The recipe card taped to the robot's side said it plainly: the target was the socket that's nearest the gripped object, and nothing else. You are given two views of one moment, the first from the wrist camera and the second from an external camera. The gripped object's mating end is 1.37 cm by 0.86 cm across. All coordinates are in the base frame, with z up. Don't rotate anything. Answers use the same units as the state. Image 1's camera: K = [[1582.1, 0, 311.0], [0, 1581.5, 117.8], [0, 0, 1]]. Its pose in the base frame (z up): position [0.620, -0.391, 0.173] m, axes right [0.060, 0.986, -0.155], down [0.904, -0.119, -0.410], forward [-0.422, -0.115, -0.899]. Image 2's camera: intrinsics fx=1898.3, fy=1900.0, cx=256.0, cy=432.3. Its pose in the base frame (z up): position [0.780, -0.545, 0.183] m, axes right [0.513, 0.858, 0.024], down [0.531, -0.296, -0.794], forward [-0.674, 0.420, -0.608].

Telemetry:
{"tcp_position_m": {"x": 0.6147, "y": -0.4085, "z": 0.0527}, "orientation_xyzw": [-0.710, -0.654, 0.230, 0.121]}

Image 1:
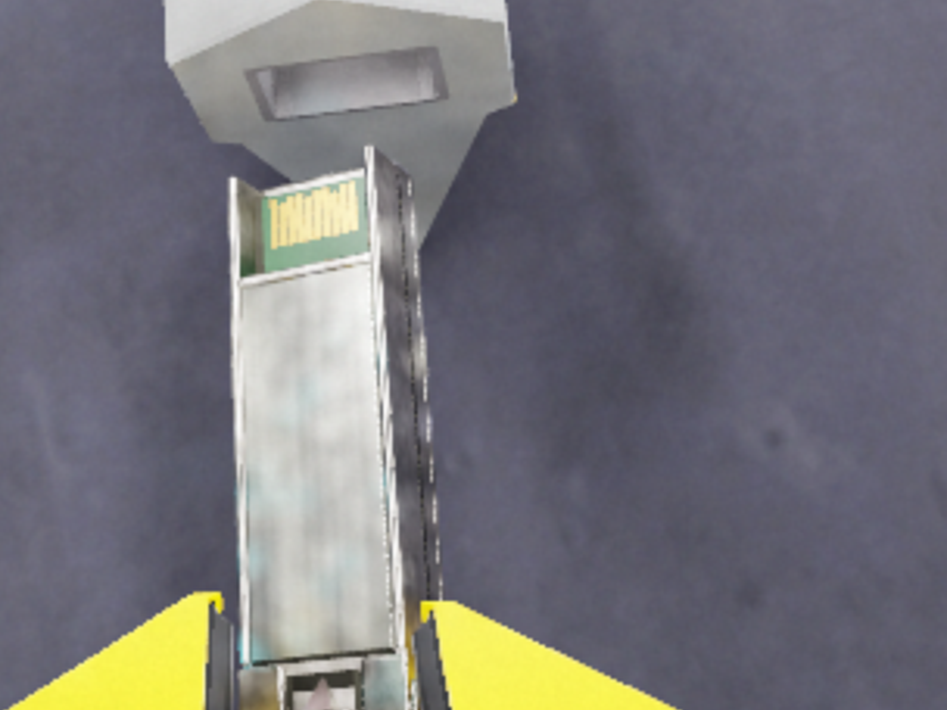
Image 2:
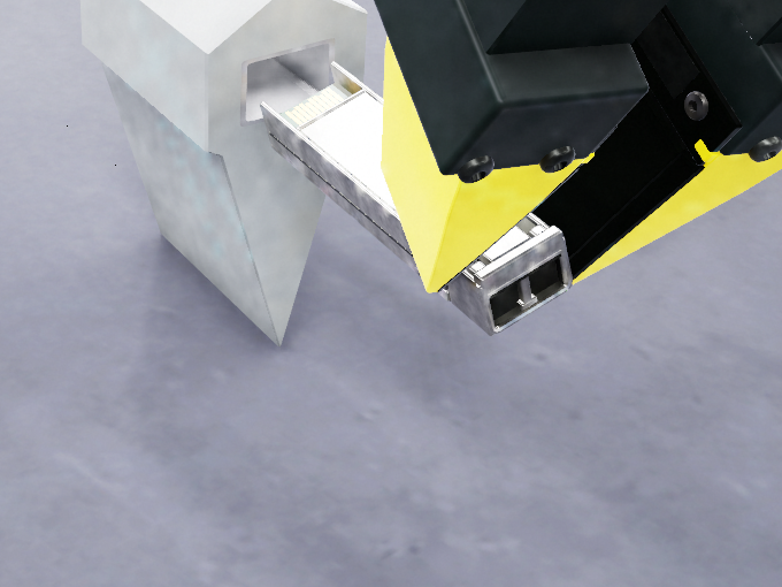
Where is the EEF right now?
{"x": 0.6147, "y": -0.4085, "z": 0.0527}
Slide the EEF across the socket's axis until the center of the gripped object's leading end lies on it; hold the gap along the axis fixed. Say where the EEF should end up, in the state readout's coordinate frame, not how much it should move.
{"x": 0.6147, "y": -0.4056, "z": 0.0516}
